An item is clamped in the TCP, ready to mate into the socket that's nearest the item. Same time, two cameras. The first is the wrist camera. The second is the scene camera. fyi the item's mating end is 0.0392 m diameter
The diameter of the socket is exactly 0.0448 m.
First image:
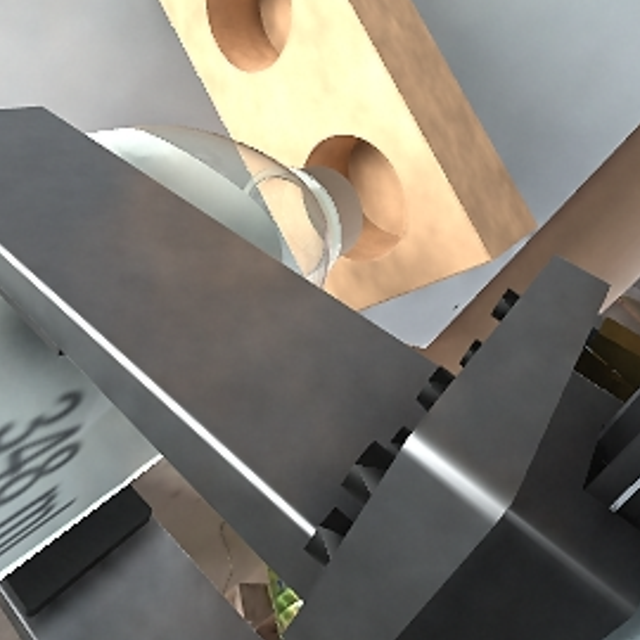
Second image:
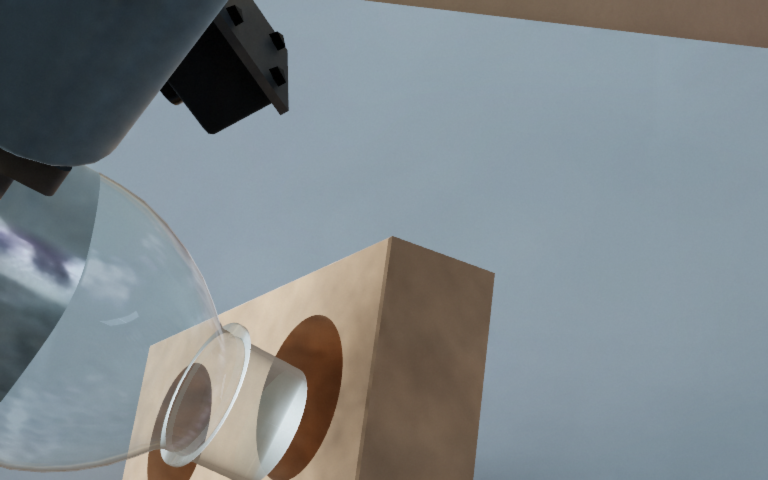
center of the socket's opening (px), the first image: [349, 200]
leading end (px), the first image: [320, 212]
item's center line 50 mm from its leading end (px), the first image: [224, 253]
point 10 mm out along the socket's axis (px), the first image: [330, 208]
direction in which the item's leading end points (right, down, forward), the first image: [0.59, -0.26, 0.77]
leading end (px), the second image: [270, 425]
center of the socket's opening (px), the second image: [297, 396]
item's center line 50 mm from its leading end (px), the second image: [100, 342]
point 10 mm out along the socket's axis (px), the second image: [264, 387]
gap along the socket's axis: 6.0 mm
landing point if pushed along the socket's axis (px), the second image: [290, 431]
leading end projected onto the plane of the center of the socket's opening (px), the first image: [332, 207]
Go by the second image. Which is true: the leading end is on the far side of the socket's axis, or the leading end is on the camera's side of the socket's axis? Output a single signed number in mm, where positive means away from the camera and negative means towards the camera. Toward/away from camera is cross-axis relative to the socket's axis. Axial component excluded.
-1.4
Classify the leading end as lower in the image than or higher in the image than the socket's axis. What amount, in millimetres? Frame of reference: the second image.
lower, 9.1 mm
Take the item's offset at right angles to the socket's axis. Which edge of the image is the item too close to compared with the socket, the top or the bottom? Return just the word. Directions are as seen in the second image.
bottom
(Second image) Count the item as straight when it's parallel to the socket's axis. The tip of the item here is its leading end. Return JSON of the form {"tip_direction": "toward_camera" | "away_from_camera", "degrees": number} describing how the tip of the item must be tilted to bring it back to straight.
{"tip_direction": "away_from_camera", "degrees": 2}
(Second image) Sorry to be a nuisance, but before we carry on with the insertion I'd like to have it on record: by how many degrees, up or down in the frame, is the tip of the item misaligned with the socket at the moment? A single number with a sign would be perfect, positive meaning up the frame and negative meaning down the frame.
-10°
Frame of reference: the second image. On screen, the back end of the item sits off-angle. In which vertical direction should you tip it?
Down
